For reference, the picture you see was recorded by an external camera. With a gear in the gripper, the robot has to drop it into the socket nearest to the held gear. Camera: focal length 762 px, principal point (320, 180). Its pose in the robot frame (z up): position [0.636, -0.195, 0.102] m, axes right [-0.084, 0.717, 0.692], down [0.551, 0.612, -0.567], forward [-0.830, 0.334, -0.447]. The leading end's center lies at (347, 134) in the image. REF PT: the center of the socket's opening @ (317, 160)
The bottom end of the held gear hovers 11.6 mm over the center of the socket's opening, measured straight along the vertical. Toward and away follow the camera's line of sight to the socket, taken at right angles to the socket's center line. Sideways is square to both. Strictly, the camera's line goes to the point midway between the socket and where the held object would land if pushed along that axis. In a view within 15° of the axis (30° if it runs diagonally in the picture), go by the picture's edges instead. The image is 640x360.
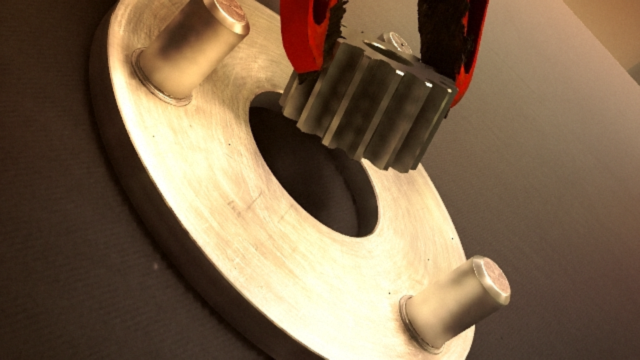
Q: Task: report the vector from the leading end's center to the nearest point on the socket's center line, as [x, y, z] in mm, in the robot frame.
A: [1.3, -0.3, 0.0]

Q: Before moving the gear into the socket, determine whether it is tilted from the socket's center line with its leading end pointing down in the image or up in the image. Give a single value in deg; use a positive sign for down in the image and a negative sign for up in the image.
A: 23

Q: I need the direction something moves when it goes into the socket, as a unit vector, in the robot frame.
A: [0.00, 0.00, -1.00]
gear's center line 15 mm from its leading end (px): (371, 87)
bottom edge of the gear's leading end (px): (415, 170)
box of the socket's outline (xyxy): [249, 89, 379, 236]
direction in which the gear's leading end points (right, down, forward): [-0.42, 0.85, 0.32]
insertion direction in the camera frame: [-0.69, 0.57, 0.45]
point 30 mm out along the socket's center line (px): (395, 95)
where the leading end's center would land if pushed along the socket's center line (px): (319, 158)
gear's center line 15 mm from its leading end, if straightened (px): (387, 101)
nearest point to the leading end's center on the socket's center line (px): (346, 136)
